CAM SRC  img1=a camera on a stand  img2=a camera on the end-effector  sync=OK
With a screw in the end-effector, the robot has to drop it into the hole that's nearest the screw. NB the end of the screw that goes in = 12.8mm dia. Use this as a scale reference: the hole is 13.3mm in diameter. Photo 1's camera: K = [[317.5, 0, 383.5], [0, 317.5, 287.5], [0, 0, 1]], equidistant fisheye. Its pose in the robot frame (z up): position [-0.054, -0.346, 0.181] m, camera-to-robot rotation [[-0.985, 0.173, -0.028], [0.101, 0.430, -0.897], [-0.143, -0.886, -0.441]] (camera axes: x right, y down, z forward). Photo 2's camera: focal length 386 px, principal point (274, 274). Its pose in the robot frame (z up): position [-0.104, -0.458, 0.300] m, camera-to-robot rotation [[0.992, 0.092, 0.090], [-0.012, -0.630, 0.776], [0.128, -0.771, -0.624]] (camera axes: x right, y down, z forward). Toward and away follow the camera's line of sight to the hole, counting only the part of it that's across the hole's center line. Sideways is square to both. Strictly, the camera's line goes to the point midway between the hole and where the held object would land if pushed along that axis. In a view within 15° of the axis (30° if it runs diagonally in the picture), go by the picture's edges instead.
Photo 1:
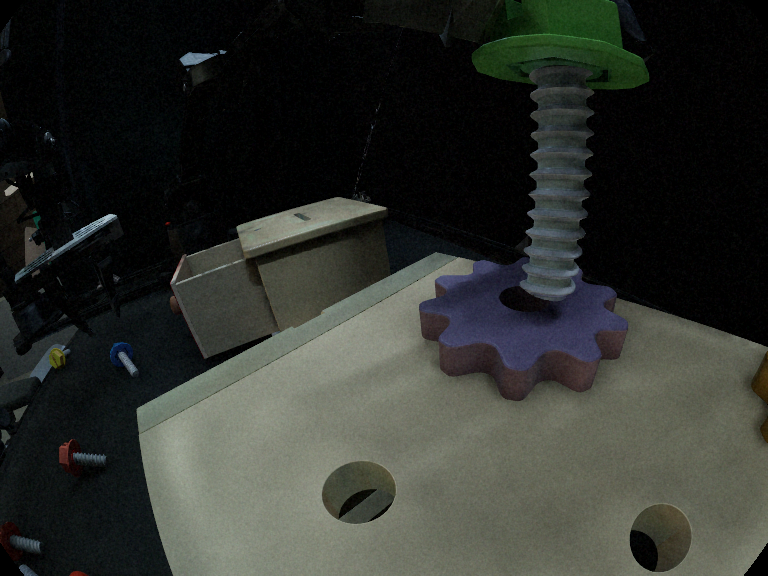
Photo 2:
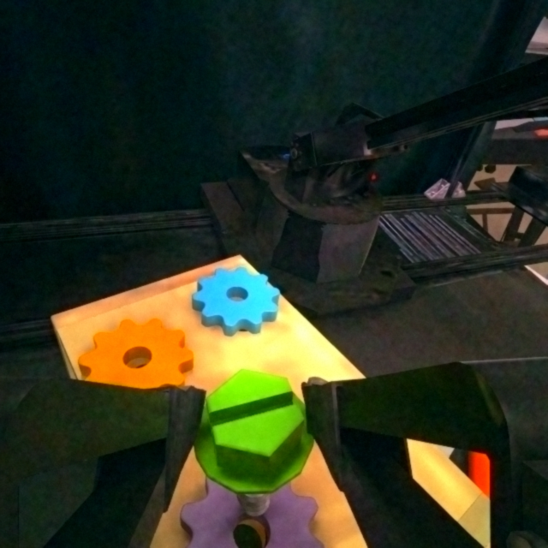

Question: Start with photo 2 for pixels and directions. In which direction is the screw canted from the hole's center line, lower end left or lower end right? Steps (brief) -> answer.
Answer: Lower end at (254, 499)
50 mm back along its center line: (256, 427)
If it were straight, that would be at (271, 428)
The difference has a component of 15.5 px left
At about 3.51 px/mm, that's 15.5 / 3.51 = 4.4 mm
Its back end leans asin(4.4 / 50) = 5° that way, so its lower end points right
Answer: Right
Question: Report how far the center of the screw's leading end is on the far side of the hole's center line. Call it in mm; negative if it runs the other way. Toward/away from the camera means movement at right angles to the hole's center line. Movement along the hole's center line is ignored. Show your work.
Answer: Photo 2: lower end at (254, 499), hole at (251, 531)
Photo 1: lower end at (542, 292), hole at (525, 297)
Let g be the gap along the axis, d the offset away from photo 2's camera, and s the offset to the right in photo 2
s ≈ -1.7 mm
In photo 2 it looks 9.5 mm out along the axis: 0.31 g + 0.95 d + 0.02 s = 9.5
In photo 1 it looks 1.5 mm out along the axis: 0.87 g - 0.46 d - 0.14 s = 1.5
Solving: g = 5.8 mm, d = 8.2 mm
Answer: 8.2
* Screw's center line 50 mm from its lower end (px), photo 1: (556, 55)
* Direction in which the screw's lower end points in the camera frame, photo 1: [0.05, 0.90, 0.44]
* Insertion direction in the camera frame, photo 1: [0.14, 0.89, 0.44]
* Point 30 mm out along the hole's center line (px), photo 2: (260, 497)
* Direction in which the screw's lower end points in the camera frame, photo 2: [-0.04, 0.78, 0.63]
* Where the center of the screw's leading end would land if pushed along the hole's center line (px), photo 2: (253, 506)
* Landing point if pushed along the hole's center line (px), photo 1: (540, 314)
